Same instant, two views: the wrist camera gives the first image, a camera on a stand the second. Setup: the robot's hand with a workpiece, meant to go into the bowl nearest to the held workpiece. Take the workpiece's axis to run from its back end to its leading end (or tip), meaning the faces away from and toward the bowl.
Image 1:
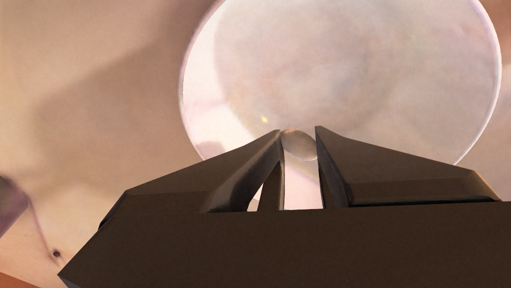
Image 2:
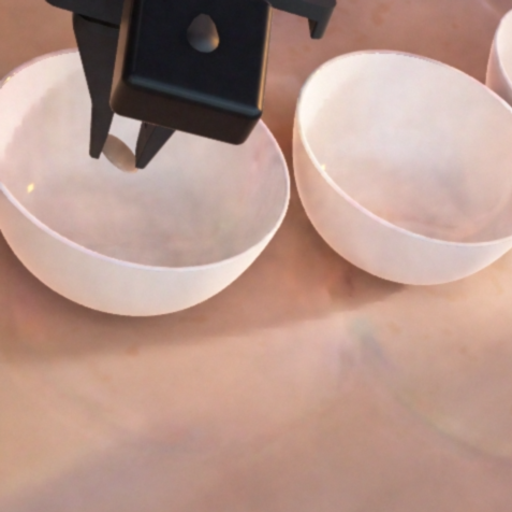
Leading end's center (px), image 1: [299, 143]
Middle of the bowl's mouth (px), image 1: [322, 123]
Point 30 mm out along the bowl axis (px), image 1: [325, 178]
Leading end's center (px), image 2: [117, 155]
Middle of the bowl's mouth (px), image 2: [142, 154]
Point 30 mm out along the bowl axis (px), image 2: [158, 97]
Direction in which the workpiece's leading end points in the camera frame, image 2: [-0.50, 0.57, 0.65]
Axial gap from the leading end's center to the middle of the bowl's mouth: 3.3 mm
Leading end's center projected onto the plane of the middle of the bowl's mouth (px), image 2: [115, 161]
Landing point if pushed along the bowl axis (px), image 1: [299, 138]
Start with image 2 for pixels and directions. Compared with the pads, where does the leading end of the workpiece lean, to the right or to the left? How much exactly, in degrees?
Unclear from this view: somewhere between 8° left and 26° right. I'd look again from closer, or from another side.
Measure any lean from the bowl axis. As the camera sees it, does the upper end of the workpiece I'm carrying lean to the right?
Yes
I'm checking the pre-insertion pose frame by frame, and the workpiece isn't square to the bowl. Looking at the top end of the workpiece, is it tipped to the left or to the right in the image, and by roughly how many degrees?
To the right, about 7°
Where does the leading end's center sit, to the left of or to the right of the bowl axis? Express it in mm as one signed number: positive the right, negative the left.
-8.7
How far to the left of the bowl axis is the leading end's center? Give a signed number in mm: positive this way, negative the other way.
+8.7
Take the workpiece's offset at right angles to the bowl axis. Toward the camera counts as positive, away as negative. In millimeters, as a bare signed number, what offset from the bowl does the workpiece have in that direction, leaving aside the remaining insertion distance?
8.3
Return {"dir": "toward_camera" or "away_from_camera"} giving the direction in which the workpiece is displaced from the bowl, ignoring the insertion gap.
{"dir": "toward_camera"}
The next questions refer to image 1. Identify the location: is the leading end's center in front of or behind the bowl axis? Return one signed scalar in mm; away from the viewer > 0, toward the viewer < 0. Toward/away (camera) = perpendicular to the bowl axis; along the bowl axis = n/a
+7.7
